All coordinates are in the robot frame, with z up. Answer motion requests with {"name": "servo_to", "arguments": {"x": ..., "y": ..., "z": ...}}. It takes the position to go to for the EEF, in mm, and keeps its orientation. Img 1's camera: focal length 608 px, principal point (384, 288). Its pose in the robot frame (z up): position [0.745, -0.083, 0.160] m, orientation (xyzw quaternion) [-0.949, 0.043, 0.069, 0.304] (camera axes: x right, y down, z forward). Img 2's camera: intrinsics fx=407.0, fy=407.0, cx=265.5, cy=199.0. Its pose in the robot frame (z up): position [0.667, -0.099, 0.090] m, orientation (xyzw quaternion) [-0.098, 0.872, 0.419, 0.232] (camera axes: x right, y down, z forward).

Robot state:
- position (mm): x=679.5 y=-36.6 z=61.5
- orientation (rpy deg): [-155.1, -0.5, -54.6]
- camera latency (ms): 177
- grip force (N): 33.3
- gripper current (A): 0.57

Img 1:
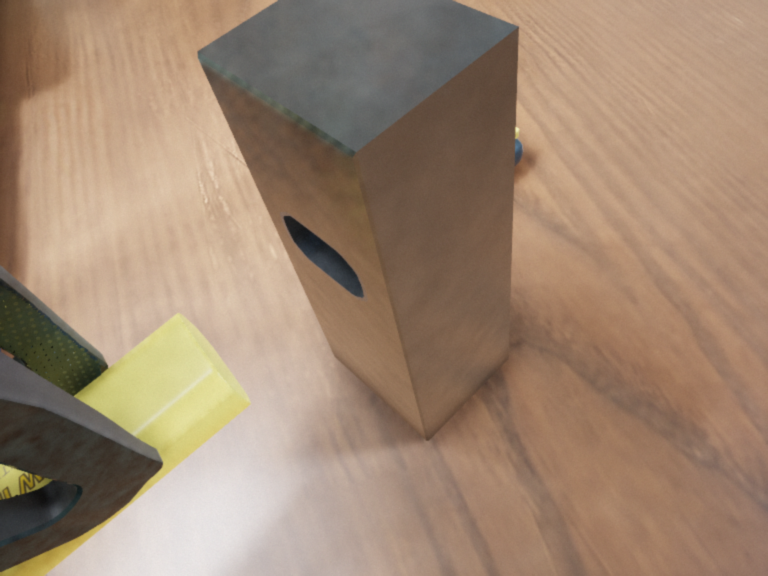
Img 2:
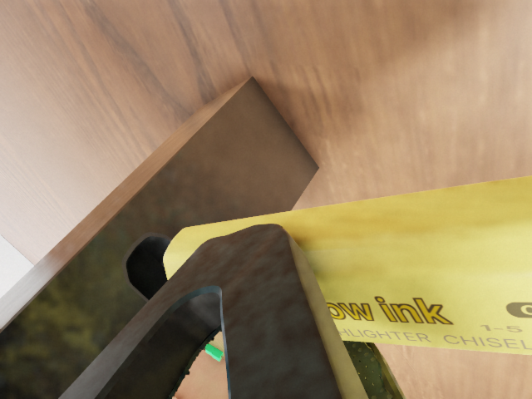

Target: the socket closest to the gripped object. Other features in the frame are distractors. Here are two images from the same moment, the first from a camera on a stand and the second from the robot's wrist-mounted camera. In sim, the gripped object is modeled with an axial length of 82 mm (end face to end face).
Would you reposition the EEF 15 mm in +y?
{"name": "servo_to", "arguments": {"x": 679.5, "y": -21.6, "z": 61.5}}

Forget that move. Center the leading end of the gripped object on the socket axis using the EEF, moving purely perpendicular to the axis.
{"name": "servo_to", "arguments": {"x": 675.7, "y": -32.3, "z": 57.0}}
